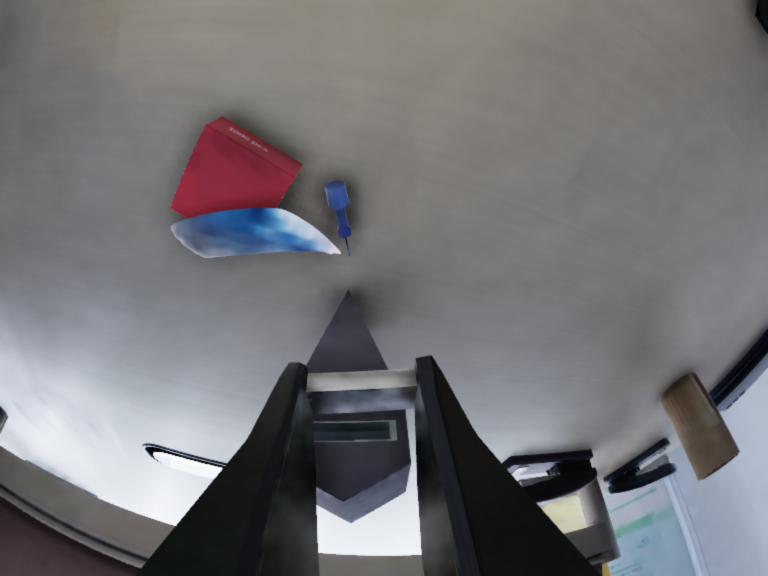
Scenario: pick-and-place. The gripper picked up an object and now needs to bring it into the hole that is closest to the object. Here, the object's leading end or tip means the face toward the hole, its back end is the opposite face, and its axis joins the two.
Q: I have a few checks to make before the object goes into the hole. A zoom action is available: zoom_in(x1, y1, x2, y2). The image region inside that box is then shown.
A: zoom_in(220, 310, 480, 570)
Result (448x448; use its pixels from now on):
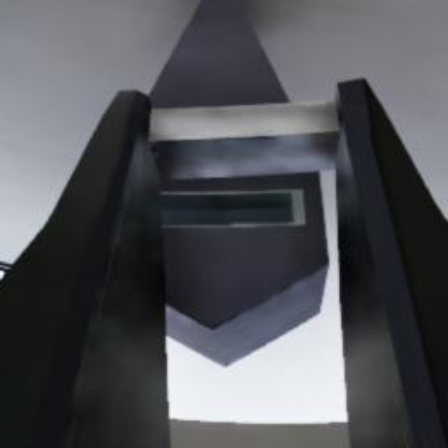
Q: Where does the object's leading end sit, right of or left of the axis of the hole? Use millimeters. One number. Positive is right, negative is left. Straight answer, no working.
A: 7.8
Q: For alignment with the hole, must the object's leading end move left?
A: yes
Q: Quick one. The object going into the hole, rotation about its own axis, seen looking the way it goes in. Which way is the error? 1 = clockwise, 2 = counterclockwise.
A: 2
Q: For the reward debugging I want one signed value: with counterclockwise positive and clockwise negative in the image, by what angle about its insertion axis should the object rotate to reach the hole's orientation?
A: -1.9°
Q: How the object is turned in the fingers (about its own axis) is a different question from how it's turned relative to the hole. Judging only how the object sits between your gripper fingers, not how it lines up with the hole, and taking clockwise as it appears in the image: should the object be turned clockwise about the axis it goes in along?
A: Yes
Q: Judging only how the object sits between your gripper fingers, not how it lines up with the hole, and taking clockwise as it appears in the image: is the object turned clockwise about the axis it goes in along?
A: No
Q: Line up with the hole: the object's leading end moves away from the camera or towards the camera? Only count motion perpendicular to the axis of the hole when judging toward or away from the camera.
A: away
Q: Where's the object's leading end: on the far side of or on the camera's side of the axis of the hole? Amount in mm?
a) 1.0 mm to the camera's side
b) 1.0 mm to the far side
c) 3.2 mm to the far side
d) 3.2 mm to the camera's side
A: d
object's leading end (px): (251, 160)
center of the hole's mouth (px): (213, 209)
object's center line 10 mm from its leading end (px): (248, 125)
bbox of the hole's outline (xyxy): [133, 192, 293, 224]
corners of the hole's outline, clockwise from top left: (136, 193), (291, 192), (293, 222), (133, 224)
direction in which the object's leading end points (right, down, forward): [-0.01, 0.79, 0.62]
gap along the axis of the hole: 21.4 mm
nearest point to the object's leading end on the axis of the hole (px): (202, 149)
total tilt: 0.4 degrees
